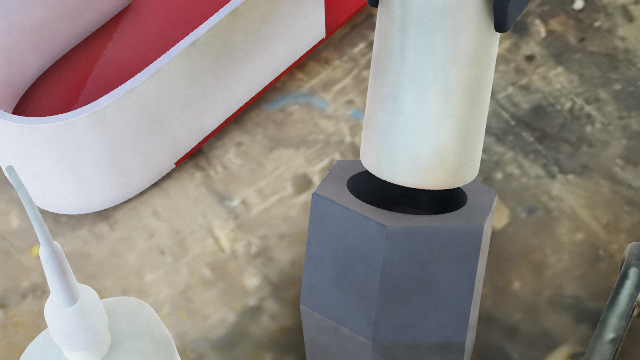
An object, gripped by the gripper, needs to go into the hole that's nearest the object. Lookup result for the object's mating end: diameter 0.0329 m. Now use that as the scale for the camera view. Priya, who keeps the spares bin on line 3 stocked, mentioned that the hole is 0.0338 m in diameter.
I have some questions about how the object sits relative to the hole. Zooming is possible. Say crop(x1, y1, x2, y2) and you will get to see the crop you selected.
crop(250, 0, 550, 300)
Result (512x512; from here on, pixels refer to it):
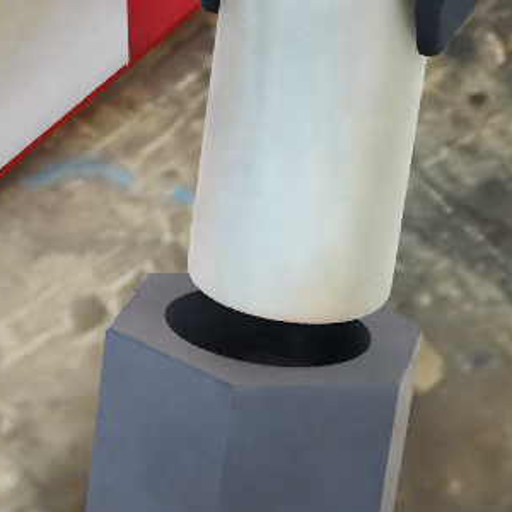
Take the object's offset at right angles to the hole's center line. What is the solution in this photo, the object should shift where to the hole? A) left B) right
A
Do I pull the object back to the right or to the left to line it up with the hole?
left
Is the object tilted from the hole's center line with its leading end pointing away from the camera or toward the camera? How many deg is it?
1 degree away
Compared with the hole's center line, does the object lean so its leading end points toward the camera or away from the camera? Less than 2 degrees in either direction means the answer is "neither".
neither
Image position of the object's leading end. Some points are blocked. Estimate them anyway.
[287, 287]
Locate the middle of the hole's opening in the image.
[267, 325]
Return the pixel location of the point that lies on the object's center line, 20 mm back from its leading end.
[303, 171]
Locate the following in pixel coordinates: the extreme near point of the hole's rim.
[262, 364]
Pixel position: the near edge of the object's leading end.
[282, 325]
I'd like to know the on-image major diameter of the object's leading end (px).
201
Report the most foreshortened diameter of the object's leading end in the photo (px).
74
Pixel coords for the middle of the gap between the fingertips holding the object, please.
[314, 13]
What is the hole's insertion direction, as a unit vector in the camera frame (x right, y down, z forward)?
[-0.11, 0.92, 0.37]
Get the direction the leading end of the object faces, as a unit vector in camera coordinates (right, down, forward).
[-0.10, 0.92, 0.38]
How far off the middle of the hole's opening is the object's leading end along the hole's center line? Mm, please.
7.2 mm
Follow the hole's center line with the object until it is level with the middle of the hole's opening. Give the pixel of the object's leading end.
[281, 328]
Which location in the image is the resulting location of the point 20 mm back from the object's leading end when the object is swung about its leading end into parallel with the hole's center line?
[303, 170]
